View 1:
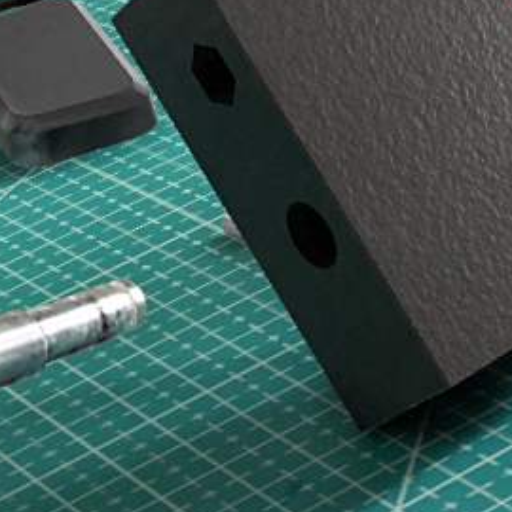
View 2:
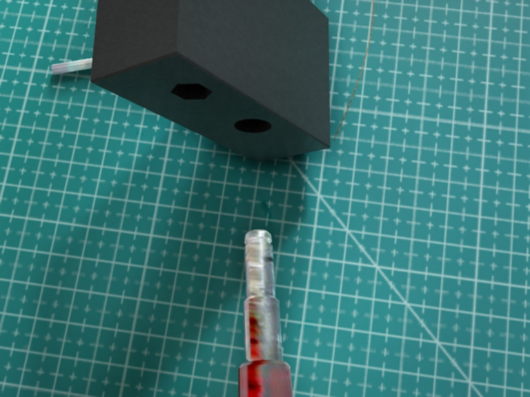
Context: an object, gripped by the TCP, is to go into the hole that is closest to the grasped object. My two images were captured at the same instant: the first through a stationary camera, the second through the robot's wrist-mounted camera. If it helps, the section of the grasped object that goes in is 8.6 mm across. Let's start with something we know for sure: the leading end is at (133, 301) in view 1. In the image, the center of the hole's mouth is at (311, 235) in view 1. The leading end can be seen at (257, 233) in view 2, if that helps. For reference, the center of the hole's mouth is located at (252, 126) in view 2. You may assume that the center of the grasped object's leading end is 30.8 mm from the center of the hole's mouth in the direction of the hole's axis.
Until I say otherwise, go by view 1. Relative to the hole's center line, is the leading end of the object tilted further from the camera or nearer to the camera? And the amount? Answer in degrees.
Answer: 9° further
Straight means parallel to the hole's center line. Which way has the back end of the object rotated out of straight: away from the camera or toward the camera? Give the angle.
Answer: Toward the camera, 9°
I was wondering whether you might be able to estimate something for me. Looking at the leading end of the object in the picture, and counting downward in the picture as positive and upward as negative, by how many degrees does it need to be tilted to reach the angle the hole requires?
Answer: -7°
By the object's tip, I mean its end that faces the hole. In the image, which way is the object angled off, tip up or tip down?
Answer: Tip down
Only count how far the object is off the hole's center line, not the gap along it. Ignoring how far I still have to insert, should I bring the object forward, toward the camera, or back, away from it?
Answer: I should bring it back.
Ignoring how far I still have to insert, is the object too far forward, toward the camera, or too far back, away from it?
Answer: It's too far forward.
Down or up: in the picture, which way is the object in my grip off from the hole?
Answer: up
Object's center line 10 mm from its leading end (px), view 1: (73, 324)
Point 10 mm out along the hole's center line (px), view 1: (255, 267)
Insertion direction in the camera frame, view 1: [0.79, -0.42, 0.45]
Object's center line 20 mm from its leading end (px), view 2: (261, 312)
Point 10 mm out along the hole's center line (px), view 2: (252, 161)
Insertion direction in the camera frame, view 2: [0.01, -0.97, 0.26]
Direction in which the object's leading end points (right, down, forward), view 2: [-0.05, -0.90, 0.43]
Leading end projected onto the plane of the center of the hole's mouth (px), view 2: (259, 117)
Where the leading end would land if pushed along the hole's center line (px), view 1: (311, 200)
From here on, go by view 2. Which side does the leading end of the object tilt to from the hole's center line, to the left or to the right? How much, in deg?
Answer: 3° left
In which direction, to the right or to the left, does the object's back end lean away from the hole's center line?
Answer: Right
